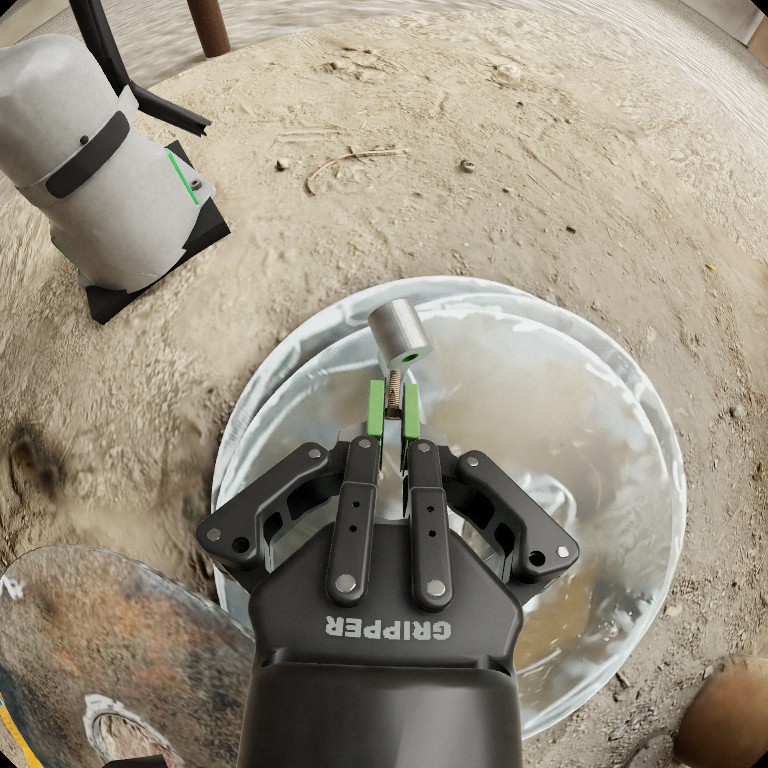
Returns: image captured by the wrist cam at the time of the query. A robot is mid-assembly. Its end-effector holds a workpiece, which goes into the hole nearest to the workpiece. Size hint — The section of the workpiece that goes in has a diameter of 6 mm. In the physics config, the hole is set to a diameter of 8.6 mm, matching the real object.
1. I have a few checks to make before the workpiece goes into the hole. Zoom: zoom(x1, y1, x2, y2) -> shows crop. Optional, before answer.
zoom(340, 330, 450, 440)
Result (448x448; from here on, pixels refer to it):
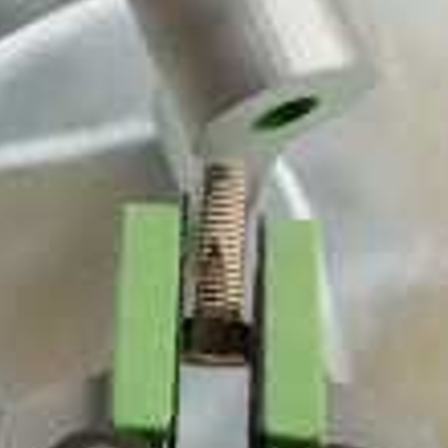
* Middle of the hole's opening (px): (285, 114)
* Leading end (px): (227, 167)
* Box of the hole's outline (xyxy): [253, 98, 316, 130]
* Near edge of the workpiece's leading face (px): (225, 160)
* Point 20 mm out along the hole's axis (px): (346, 258)
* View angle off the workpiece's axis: 74°
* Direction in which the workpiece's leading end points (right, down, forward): [0.08, -0.97, 0.24]
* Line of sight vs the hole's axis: 74°
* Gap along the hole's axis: 2.9 mm
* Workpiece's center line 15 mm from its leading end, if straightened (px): (272, 274)
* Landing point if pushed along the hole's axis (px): (219, 146)
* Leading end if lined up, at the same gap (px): (294, 135)
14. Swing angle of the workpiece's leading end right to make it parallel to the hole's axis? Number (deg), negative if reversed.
-25
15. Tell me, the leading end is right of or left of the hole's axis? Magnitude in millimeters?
9.2 mm left
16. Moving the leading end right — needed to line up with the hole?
Yes
